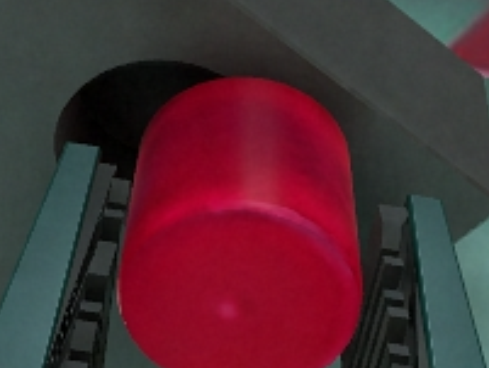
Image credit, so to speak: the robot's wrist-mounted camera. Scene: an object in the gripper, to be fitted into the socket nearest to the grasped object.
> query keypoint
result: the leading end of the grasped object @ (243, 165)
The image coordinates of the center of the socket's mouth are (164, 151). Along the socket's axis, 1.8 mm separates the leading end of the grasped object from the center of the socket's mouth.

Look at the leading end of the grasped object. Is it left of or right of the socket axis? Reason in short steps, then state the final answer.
Leading end at (243, 165), socket at (164, 151)
Gap along the axis ≈ 1.8 mm
Pushed straight in, it lands at (244, 156)
Its miss has a component of 79.8 px right
Scale that way ≈ 7.29 px/mm
Offset = 79.8 / 7.29 = 10.9 mm
Answer: right
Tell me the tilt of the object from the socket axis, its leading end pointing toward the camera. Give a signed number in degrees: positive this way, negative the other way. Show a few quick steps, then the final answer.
If it were straight, the object would be seen about 39° from end-on
It's seen about 35° from end-on
Its rear end leans 39 - 35 = 4° toward the camera, so its leading end points away from the camera
Answer: -4
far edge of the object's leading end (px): (231, 247)
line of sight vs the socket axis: 39°
